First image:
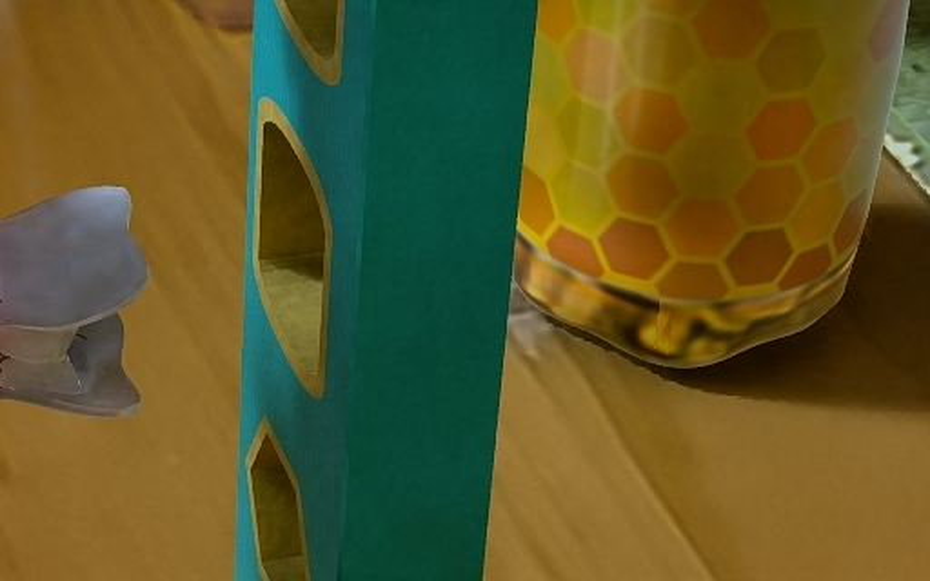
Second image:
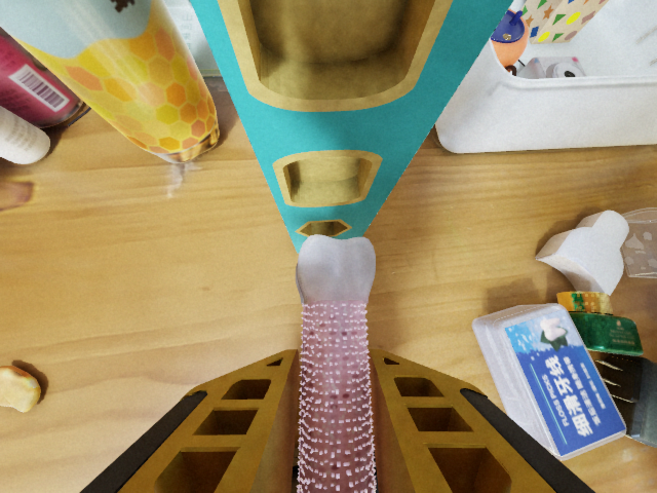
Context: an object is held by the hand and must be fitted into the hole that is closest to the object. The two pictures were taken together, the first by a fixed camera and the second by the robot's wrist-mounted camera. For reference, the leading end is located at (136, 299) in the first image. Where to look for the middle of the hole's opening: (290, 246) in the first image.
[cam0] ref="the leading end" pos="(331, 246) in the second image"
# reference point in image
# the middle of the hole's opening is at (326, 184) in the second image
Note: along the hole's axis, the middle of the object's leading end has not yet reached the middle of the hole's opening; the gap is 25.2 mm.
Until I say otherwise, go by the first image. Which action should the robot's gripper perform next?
Swing the object's tail end 3.3 deg toward the bottom of the picture and 3.4 deg to the near side, pivoting on its leading end. Roll it 8.2 deg counterclockwise, as seen from its tail end. Shift the object 4.9 mm toward the top of the picture and 3.4 mm to the near side. Then guide it straight in.
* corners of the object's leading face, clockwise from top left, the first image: (128, 177), (153, 274), (143, 420), (120, 323)
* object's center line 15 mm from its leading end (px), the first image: (40, 307)
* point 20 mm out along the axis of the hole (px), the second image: (331, 229)
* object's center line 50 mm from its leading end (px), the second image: (333, 381)
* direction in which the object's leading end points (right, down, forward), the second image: [-0.01, -0.96, 0.27]
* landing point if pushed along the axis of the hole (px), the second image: (326, 191)
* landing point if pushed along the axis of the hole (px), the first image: (289, 278)

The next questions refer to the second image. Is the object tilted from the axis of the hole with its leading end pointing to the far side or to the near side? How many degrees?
far side, 1.2 deg

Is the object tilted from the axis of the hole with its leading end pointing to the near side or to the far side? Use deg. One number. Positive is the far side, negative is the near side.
1.2
